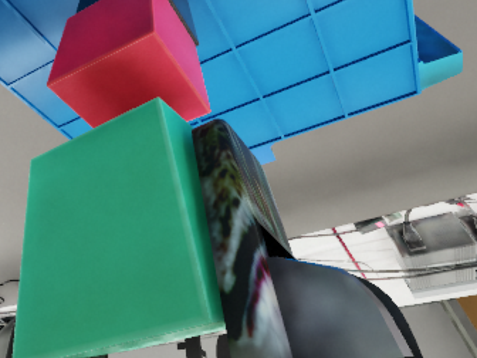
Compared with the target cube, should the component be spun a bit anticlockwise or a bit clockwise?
clockwise
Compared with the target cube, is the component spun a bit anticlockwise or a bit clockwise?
anticlockwise
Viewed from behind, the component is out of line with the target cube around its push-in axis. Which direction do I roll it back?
Clockwise
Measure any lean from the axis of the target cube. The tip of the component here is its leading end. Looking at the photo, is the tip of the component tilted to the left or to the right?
To the left.
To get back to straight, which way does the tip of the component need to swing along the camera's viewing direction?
Away from the camera
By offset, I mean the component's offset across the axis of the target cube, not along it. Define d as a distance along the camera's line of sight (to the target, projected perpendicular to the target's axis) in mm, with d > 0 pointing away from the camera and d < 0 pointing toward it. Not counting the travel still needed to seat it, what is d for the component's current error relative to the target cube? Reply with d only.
2.1
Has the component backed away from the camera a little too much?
Yes
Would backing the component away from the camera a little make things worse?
Yes
